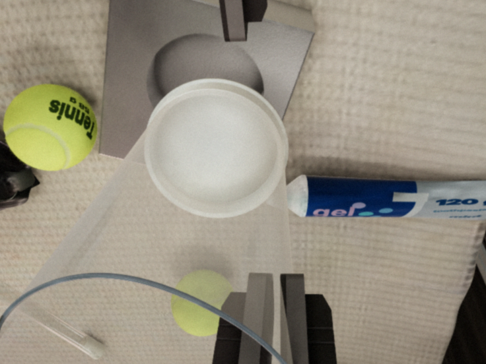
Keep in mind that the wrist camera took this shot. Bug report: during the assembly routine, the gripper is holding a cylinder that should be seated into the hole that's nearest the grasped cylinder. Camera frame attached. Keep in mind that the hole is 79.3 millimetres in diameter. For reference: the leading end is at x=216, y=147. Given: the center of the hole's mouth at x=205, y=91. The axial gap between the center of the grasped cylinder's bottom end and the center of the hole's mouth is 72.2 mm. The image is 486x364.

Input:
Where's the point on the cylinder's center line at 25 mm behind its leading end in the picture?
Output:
x=209, y=167

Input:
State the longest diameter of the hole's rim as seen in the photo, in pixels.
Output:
119 px

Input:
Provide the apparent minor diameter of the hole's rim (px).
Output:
104 px

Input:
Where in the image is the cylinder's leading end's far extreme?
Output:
x=200, y=206

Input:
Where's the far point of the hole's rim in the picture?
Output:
x=194, y=138

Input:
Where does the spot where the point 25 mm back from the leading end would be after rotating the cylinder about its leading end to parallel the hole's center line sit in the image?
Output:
x=211, y=176

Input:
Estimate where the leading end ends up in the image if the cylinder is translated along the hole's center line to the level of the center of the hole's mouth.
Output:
x=229, y=86

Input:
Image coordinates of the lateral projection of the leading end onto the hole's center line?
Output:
x=187, y=152

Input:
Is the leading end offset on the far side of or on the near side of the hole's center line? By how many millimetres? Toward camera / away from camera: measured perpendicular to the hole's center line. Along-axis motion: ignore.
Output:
Near side, 8.0 mm

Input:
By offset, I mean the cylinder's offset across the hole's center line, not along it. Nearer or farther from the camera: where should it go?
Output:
farther

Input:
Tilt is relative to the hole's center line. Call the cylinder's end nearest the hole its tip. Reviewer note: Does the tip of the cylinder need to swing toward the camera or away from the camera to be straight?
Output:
The tip needs to swing 11° toward the camera.

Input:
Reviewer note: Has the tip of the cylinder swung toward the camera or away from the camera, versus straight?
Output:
The tip has swung 11° away from the camera.

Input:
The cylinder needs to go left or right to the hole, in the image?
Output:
Left

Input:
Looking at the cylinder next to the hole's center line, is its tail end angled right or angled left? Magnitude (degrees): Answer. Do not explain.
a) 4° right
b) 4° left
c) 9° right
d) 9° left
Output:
b

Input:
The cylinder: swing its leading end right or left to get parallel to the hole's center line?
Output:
Left

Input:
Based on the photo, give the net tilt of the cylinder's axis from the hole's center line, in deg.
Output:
12°
